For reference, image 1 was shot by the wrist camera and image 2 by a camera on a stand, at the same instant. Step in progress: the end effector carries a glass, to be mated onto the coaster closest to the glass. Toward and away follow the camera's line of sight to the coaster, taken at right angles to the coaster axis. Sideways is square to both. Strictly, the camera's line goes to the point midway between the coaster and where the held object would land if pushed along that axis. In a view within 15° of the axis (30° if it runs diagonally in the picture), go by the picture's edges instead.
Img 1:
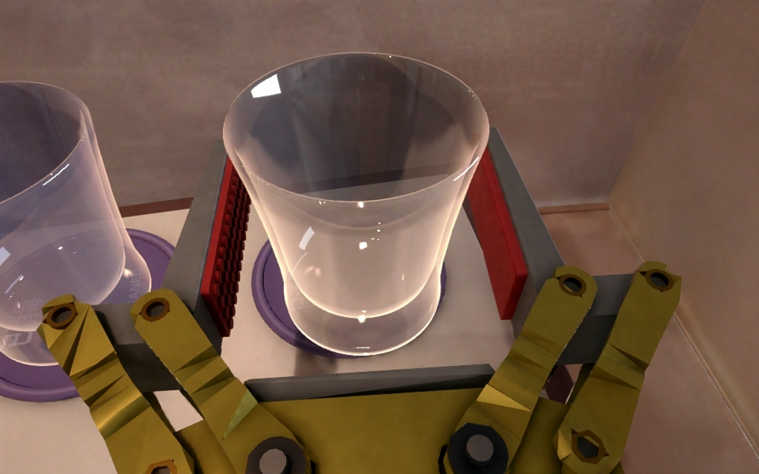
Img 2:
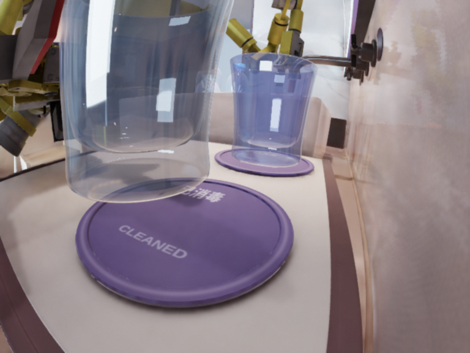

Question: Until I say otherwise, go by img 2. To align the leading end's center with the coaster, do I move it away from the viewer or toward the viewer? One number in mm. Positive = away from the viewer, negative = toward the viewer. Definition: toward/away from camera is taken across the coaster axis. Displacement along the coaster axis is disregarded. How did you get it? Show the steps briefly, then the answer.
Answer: Img 2: leading end at [138, 173], coaster at [183, 214]
Img 1: leading end at [362, 289], coaster at [349, 270]
Let g be the gap along the axis, d the offset away from img 2's camera, and s the offset to the right in img 2
s ≈ -17.8 mm
In img 2 it looks 18.2 mm out along the axis: 0.87 g + 0.49 d + 0.06 s = 18.2
In img 1 it looks -7.9 mm out along the axis: 0.62 g - 0.6 d + 0.5 s = -7.9
Solving: g = 14.6 mm, d = 13.4 mm
So: -13.4
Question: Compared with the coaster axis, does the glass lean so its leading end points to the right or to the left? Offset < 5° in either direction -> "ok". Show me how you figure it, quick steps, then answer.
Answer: Leading end at [138, 173]
50 mm back along its center line: [139, 54]
If it were straight, that would be at [138, 54]
The difference has a component of 0.6 px to the right
At about 2.4 px/mm, that's 0.6 / 2.4 = 0.2 mm
Its back end leans asin(0.2 / 50) = 0° that way
So: ok
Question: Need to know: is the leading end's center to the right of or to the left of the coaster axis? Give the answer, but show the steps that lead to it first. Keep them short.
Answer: Leading end at [138, 173], coaster at [183, 214]
Gap along the axis ≈ 14.5 mm
Pushed straight on, it lands at [141, 203]
Its miss has a component of 40.3 px to the left
Scale that way ≈ 2.27 px/mm
Offset = 40.3 / 2.27 = 17.8 mm
So: Left
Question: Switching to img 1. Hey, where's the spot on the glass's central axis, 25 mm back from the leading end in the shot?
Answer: [361, 249]
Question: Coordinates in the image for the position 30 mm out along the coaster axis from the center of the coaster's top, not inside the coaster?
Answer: [347, 225]
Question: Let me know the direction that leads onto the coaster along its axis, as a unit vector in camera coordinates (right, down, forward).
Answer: [-0.01, 0.67, 0.74]
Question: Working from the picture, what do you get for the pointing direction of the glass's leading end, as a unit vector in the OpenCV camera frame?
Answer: [-0.01, 0.67, 0.74]
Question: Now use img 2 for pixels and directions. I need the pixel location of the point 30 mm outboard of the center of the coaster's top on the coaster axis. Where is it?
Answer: [181, 141]
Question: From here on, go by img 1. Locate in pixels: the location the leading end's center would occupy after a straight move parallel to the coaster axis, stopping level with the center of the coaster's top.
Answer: [362, 309]
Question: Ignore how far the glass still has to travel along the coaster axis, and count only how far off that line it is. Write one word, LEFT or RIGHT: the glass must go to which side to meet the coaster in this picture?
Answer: LEFT
